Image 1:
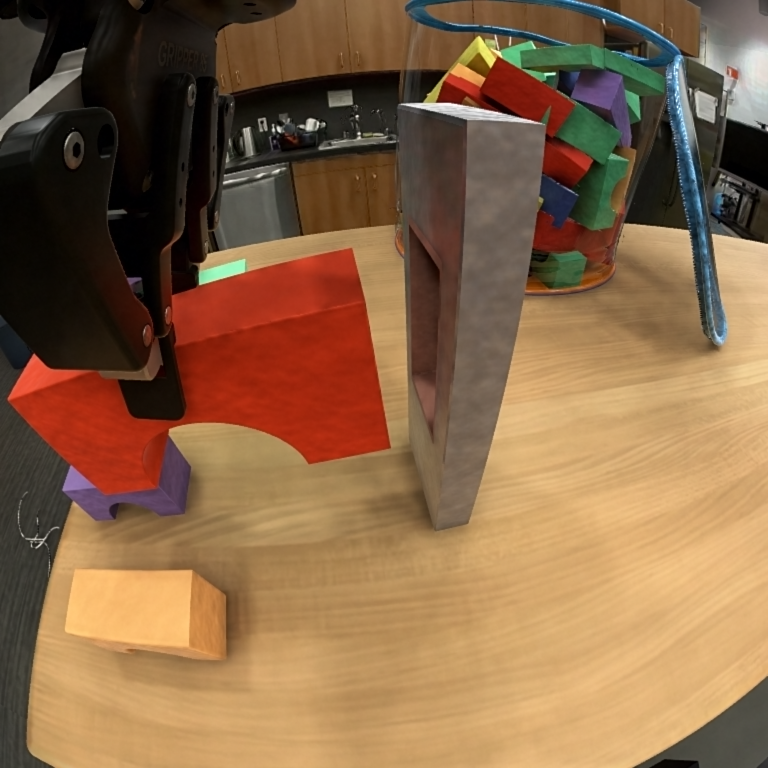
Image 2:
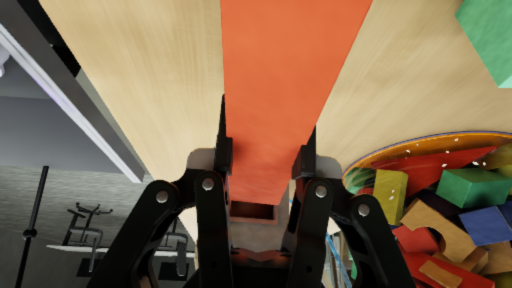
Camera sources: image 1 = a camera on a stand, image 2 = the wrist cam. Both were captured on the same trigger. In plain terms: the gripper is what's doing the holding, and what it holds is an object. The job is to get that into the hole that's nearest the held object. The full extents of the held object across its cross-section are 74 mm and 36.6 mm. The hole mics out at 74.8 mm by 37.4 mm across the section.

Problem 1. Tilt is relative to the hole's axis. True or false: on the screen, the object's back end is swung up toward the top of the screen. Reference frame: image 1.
False

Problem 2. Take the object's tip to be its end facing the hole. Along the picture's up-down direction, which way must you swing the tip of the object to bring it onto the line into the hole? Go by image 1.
Downward

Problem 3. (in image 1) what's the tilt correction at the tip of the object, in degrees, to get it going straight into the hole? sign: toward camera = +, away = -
-2°

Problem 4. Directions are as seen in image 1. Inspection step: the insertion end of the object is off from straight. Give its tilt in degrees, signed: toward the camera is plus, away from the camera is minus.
2°

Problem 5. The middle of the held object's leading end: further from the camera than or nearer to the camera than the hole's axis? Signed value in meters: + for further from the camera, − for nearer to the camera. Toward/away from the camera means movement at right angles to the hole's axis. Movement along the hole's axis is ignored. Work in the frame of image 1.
0.004

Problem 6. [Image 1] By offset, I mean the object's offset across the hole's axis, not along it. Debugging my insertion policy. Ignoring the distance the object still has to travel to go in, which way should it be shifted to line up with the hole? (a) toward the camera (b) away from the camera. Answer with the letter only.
a

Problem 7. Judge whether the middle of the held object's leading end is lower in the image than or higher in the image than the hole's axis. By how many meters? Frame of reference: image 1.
lower, 0.004 m

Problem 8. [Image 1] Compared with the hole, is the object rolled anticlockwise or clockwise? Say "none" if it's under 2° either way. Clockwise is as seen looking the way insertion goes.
none

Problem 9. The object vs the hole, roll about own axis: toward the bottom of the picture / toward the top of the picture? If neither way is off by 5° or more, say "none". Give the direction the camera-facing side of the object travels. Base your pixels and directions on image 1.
none
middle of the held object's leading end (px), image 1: [372, 355]
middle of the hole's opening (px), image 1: [422, 336]
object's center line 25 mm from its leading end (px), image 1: [308, 368]
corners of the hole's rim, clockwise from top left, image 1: [408, 223], [439, 270], [432, 436], [412, 375]
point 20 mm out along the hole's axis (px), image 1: [369, 344]
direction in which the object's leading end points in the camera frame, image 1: [0.98, -0.20, 0.04]
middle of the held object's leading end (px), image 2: [257, 158]
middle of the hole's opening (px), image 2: [255, 174]
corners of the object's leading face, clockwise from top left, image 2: [240, 120], [281, 125], [278, 205], [229, 200]
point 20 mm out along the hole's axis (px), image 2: [256, 165]
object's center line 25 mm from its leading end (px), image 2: [260, 142]
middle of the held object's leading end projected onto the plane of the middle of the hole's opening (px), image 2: [256, 168]
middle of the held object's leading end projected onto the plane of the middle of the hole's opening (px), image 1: [422, 347]

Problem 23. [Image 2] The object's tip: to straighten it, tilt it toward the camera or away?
Away, by 3°.
